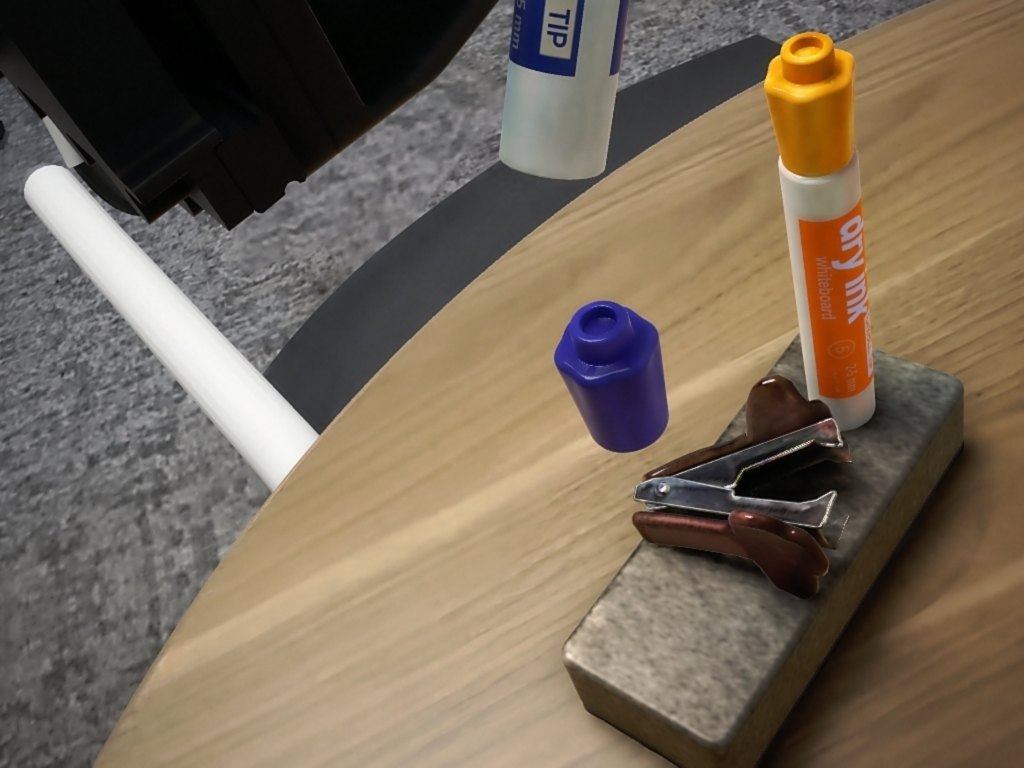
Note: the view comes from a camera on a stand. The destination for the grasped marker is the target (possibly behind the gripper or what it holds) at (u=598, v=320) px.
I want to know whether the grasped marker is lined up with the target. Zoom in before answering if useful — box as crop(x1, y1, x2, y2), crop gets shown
crop(350, 30, 790, 470)
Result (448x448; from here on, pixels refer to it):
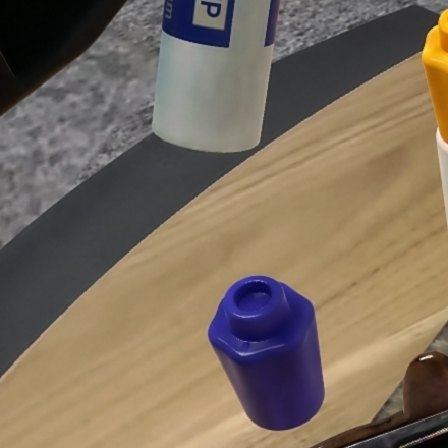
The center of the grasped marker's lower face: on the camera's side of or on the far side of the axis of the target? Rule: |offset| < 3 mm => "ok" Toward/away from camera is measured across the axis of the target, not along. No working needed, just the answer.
far side
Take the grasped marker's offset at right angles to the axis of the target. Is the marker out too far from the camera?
Yes
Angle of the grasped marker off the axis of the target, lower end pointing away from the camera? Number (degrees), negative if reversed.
-19
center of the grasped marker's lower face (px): x=205, y=135
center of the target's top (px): x=252, y=295
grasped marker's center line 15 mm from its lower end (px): x=217, y=42
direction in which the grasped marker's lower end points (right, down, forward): [-0.11, 0.88, 0.46]
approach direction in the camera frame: [0.26, 0.64, 0.72]
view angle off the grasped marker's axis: 73°
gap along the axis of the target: 30.5 mm
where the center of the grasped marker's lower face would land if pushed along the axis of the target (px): x=245, y=266
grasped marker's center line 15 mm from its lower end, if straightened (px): x=182, y=59
